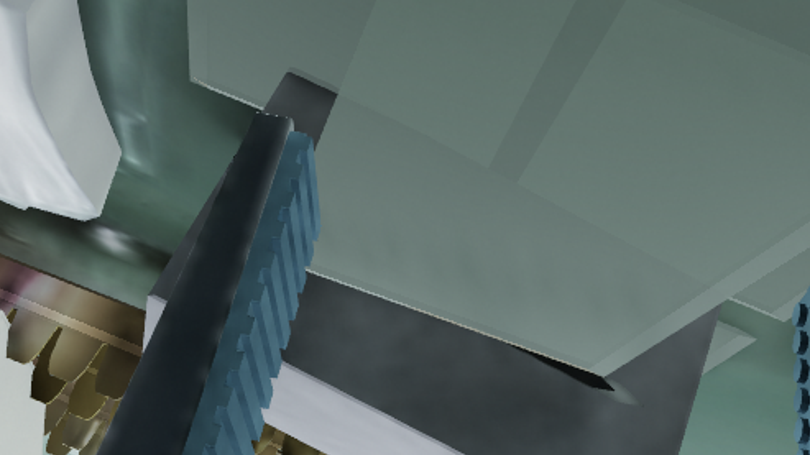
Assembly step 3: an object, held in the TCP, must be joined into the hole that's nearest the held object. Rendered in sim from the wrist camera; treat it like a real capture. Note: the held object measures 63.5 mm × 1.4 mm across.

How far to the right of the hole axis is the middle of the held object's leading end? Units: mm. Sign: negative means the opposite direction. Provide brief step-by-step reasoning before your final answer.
Leading end at (441, 318), hole at (458, 308)
Gap along the axis ≈ 1.7 mm
Pushed straight in, it lands at (438, 321)
Its miss has a component of 19.4 px to the left
Scale that way ≈ 5.36 px/mm
Offset = 19.4 / 5.36 = 3.6 mm
=> -3.6
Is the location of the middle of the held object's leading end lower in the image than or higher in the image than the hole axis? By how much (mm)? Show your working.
Leading end at (441, 318), hole at (458, 308)
Gap along the axis ≈ 1.7 mm
Pushed straight in, it lands at (438, 321)
Its miss has a component of 14.6 px toward the bottom of the picture
Scale that way ≈ 5.37 px/mm
Offset = 14.6 / 5.37 = 2.7 mm
=> lower, 2.7 mm
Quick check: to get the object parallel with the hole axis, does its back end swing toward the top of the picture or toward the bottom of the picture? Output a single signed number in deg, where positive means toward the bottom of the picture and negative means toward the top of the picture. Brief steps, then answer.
Leading end at (441, 318)
50 mm back along its center line: (552, 197)
If it were straight, that would be at (548, 210)
The difference has a component of 13.2 px toward the top of the picture
At about 6.85 px/mm, that's 13.2 / 6.85 = 1.9 mm
Its back end leans asin(1.9 / 50) = 2° that way, so its leading end points toward the bottom of the picture
=> 2
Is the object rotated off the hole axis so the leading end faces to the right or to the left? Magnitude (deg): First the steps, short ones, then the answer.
Leading end at (441, 318)
50 mm back along its center line: (552, 197)
If it were straight, that would be at (548, 210)
The difference has a component of 5.4 px to the right
At about 7.02 px/mm, that's 5.4 / 7.02 = 0.8 mm
Its back end leans asin(0.8 / 50) = 1° that way, so its leading end points to the left
=> left, 1 deg
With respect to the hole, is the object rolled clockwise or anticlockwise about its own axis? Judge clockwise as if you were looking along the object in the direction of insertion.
anticlockwise
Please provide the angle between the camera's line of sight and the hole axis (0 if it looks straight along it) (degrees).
25 deg
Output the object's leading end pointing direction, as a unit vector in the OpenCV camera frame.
[-0.29, 0.44, 0.85]
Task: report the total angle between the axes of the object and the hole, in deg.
2 deg
